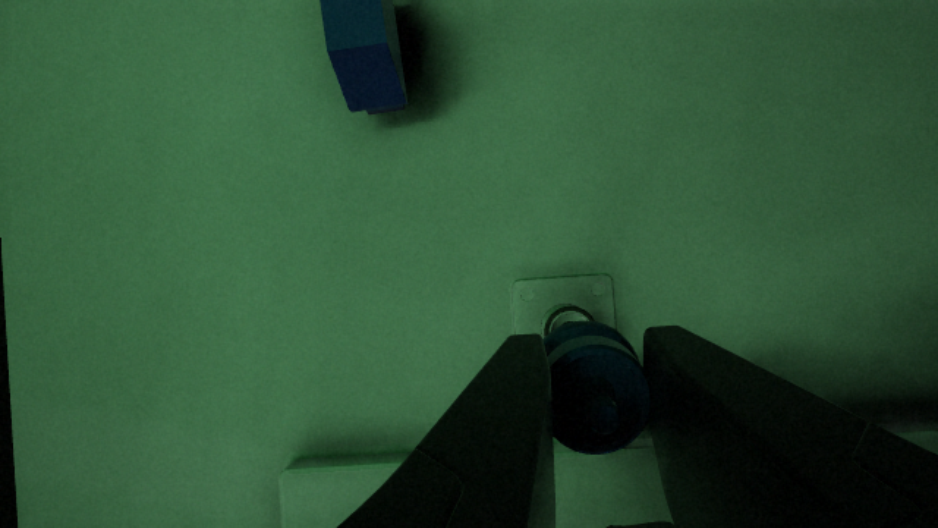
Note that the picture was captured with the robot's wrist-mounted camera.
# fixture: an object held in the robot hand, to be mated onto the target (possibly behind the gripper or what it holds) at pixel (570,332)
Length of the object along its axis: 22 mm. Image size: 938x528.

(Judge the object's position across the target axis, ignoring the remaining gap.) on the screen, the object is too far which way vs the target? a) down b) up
a

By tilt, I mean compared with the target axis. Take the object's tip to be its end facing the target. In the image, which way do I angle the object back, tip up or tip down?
Tip down

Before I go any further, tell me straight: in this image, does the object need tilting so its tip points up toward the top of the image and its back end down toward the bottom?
No

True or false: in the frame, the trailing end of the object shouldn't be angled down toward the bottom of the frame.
True
